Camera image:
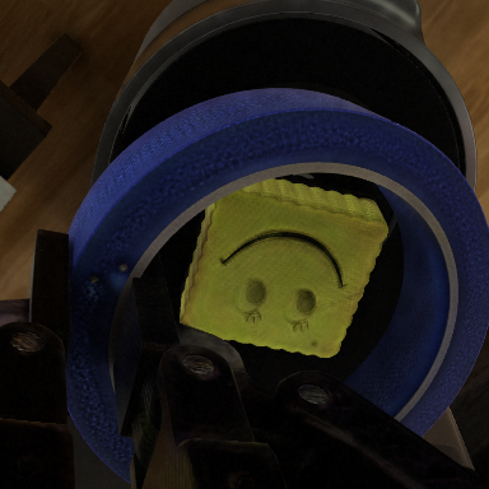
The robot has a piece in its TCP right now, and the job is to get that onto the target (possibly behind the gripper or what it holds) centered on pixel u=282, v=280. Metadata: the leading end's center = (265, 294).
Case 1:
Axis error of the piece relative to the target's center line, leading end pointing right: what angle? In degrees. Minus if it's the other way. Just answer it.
-13

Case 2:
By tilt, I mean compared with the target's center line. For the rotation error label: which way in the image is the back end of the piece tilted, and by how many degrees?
Right, 13°

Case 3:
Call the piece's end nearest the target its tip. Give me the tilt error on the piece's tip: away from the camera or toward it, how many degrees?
Away from the camera, 4°

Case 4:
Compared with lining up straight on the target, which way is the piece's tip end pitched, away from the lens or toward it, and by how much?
Away from the lens, 4°

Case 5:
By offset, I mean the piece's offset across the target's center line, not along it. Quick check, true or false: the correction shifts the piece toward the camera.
False

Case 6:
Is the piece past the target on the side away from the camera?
No
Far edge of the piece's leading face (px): (291, 445)
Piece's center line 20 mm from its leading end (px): (290, 333)
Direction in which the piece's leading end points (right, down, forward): [-0.17, -0.26, 0.95]
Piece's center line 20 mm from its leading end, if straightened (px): (271, 342)
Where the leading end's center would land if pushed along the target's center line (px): (258, 247)
